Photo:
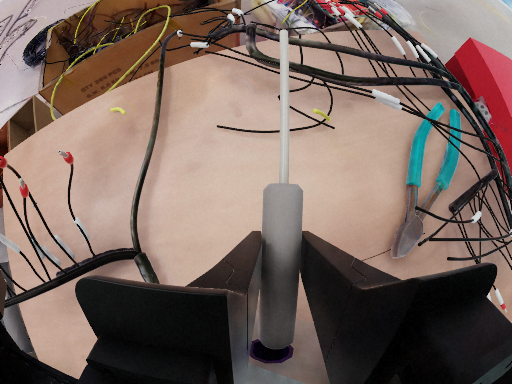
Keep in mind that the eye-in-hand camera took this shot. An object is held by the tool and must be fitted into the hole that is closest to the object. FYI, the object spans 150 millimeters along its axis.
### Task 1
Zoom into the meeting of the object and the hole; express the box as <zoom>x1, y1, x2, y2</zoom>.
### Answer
<zoom>170, 204, 350, 384</zoom>
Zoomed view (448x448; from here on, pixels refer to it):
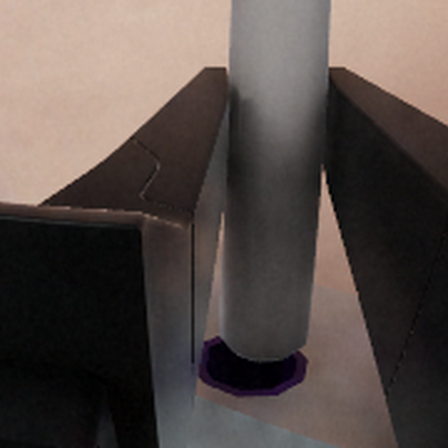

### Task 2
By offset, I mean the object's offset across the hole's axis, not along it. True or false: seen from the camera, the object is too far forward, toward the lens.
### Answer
False

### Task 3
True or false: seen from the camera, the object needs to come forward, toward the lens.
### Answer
True

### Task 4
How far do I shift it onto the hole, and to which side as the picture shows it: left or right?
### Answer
2.1 mm to the left

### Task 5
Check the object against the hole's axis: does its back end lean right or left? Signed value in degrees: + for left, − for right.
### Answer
+2
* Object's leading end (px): [263, 343]
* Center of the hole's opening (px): [249, 362]
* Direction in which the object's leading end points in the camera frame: [-0.03, 1.00, -0.02]
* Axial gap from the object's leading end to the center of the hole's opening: 3.2 mm
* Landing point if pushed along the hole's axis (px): [261, 356]
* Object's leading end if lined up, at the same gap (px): [251, 349]
